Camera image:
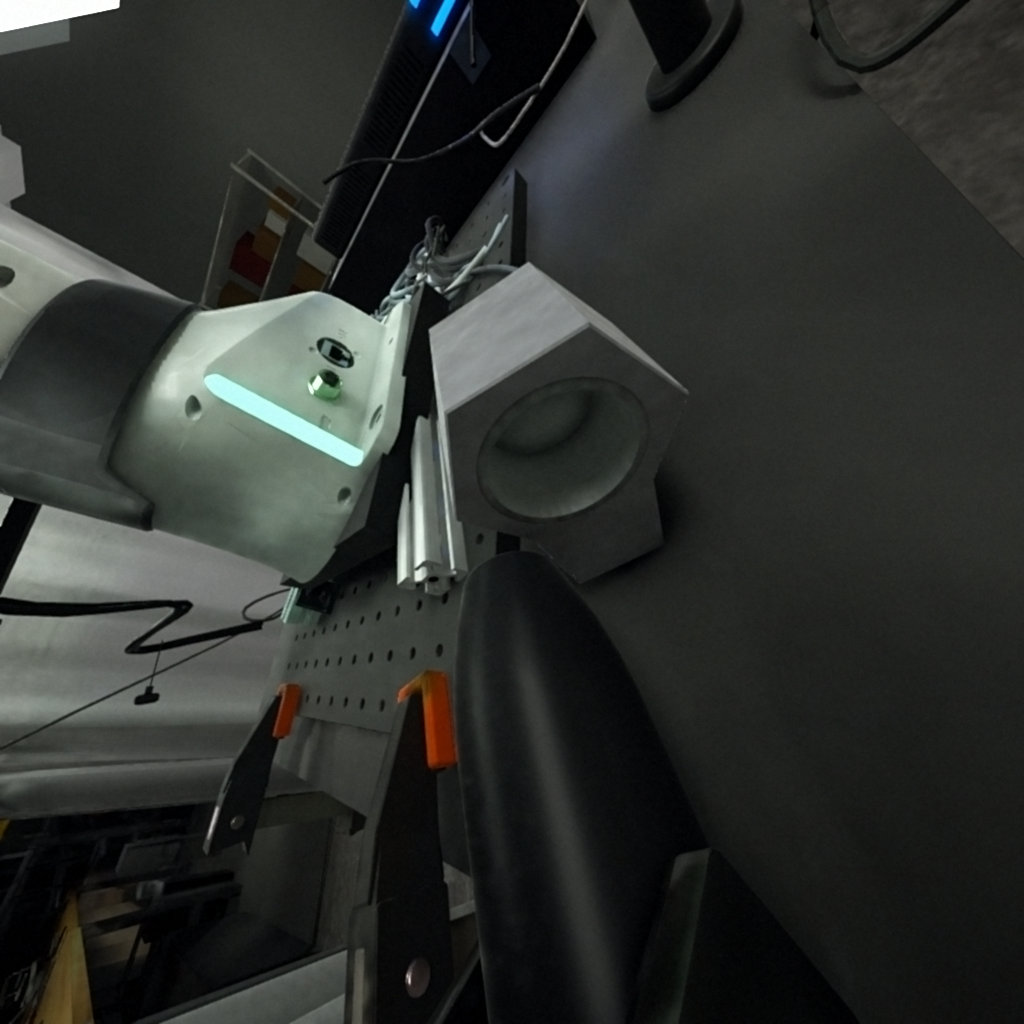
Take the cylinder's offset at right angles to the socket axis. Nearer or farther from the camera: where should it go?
nearer
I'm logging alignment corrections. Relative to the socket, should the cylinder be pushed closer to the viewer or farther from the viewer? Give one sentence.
It should be pushed closer to the viewer.
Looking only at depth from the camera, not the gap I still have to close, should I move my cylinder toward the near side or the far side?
Toward the near side.
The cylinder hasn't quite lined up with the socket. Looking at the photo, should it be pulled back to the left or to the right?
It should be pulled back to the right.
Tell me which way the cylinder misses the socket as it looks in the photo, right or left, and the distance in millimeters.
Left, 23 millimeters
